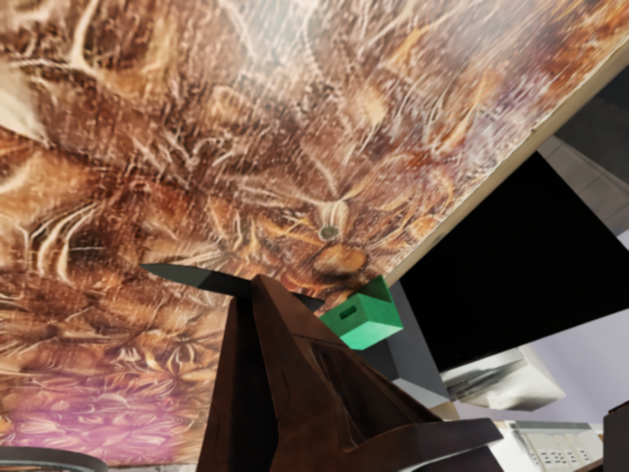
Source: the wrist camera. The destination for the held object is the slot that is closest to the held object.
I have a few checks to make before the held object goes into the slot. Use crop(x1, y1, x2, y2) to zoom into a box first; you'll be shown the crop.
crop(280, 270, 380, 370)
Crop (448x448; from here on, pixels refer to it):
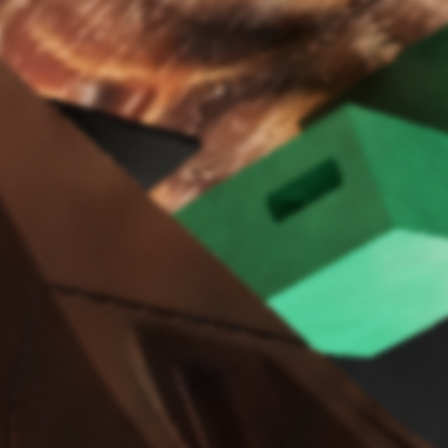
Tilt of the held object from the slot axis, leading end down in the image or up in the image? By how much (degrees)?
1 degree down
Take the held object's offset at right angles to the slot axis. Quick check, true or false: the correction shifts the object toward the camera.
False
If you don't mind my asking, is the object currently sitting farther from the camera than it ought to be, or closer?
closer
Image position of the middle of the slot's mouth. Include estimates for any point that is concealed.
x=303, y=190
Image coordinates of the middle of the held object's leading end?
x=173, y=165
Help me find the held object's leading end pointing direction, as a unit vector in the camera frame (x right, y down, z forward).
[0.61, 0.31, 0.73]
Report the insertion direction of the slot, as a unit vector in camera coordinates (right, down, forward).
[0.64, 0.29, 0.71]
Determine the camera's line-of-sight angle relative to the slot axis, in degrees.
35
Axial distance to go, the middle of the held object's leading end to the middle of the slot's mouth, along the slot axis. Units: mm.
25 mm
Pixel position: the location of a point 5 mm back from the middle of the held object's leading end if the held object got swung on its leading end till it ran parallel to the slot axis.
x=140, y=159
